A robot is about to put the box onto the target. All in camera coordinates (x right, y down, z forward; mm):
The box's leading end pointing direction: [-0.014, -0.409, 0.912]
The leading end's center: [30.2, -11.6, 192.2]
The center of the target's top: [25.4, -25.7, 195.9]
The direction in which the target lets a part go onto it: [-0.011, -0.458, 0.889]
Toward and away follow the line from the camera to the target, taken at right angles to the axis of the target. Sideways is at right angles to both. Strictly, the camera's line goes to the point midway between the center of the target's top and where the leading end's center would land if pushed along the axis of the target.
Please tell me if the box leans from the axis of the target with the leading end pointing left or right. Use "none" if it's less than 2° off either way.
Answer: none
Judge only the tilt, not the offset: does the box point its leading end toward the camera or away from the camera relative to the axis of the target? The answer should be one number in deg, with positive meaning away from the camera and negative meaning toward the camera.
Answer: +3
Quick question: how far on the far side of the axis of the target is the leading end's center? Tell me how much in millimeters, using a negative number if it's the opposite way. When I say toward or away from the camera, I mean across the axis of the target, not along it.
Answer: +11.7
